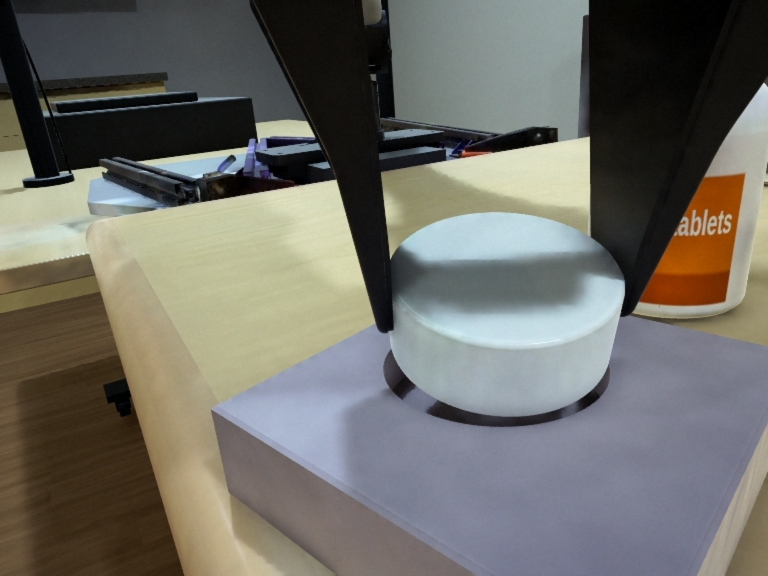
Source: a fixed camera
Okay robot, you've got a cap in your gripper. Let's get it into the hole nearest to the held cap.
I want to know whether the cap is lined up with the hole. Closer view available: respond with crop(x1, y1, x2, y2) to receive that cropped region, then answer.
crop(270, 136, 710, 576)
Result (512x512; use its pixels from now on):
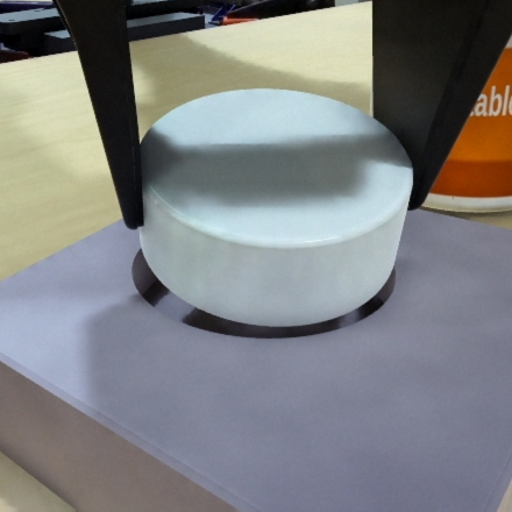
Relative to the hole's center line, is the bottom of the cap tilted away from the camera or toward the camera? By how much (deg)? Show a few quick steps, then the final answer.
If it were straight, the cap would be seen about 64° from end-on
It's seen about 49° from end-on
Its rear end leans 64 - 49 = 15° toward the camera, so its bottom points away from the camera
Answer: 15 degrees away
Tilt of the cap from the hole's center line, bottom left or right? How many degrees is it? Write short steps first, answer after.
Bottom at (263, 231)
10 mm back along its center line: (267, 186)
If it were straight, that would be at (263, 179)
The difference has a component of 3.7 px right
At about 5.96 px/mm, that's 3.7 / 5.96 = 0.6 mm
Its rear end leans asin(0.6 / 10) = 3° that way, so its bottom points left
Answer: 3 degrees left
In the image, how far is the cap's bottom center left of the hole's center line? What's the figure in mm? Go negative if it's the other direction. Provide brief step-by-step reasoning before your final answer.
Bottom at (263, 231), hole at (258, 262)
Gap along the axis ≈ 6.5 mm
Pushed straight in, it lands at (263, 263)
Its miss has a component of 4.9 px right
Scale that way ≈ 5.59 px/mm
Offset = 4.9 / 5.59 = 0.9 mm
Answer: -0.9
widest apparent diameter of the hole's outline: 264 px
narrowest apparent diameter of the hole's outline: 128 px
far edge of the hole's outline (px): (259, 210)
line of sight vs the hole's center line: 61 degrees
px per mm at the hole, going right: 5.6
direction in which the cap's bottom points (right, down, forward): [0.05, 0.80, 0.59]
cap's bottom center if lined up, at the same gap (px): (258, 230)
